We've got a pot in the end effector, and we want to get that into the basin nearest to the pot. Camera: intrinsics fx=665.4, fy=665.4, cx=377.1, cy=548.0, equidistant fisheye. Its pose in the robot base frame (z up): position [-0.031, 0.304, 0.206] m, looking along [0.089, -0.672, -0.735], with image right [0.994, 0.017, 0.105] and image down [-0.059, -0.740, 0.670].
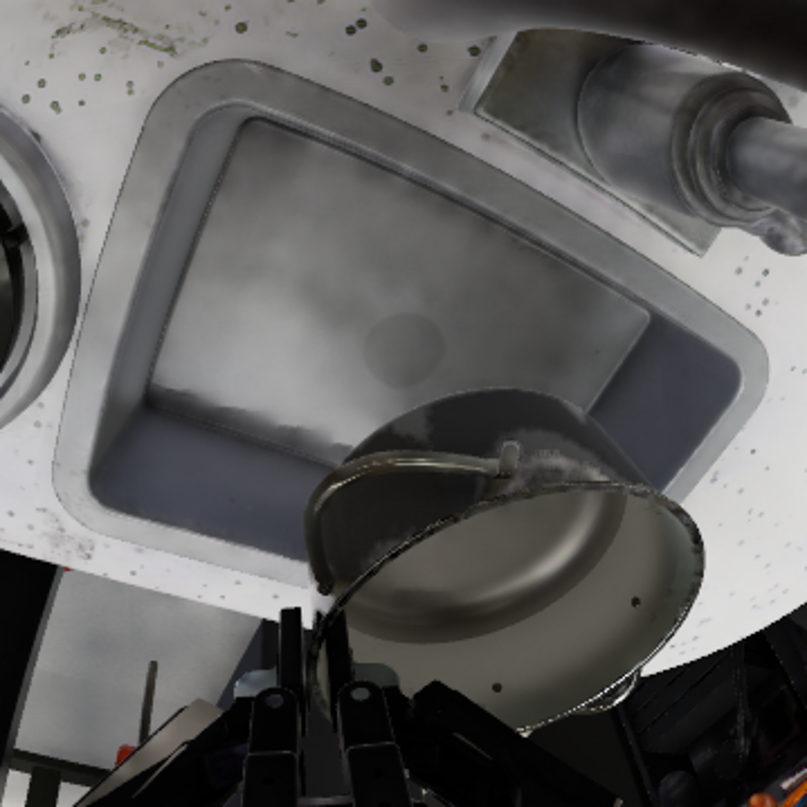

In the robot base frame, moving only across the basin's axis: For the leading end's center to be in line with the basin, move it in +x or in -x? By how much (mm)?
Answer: -x, 11.1 mm
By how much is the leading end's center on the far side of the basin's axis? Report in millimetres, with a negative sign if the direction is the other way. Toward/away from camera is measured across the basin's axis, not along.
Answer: +26.3
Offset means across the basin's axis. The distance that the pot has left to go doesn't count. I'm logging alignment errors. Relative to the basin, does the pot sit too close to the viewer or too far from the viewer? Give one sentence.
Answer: It sits too far from the viewer.
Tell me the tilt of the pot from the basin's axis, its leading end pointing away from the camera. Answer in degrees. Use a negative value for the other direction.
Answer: -5
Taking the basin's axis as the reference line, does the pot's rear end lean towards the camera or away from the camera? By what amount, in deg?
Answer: Away, 5 deg
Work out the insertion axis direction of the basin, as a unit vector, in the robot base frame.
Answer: [0.00, 0.00, -1.00]
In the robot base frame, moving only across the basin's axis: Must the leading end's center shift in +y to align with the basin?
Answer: Yes
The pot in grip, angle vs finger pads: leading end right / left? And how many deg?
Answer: Left, 5 deg
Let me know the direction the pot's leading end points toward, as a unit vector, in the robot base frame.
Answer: [-0.09, 0.06, -0.99]
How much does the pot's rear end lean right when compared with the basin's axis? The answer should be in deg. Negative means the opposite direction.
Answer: +4
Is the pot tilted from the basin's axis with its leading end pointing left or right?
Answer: Left
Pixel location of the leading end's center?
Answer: [463, 512]
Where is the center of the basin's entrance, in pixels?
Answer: [428, 427]
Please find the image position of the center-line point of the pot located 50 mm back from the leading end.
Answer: [507, 618]
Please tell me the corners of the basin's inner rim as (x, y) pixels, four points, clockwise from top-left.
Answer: [206, 89], [756, 374], [546, 629], [79, 503]
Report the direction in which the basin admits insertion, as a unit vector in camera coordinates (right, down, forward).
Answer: [-0.11, -0.67, 0.73]
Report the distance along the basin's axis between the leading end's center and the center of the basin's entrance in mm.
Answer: 20.8 mm
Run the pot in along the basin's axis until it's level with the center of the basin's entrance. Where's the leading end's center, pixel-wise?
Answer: [452, 478]
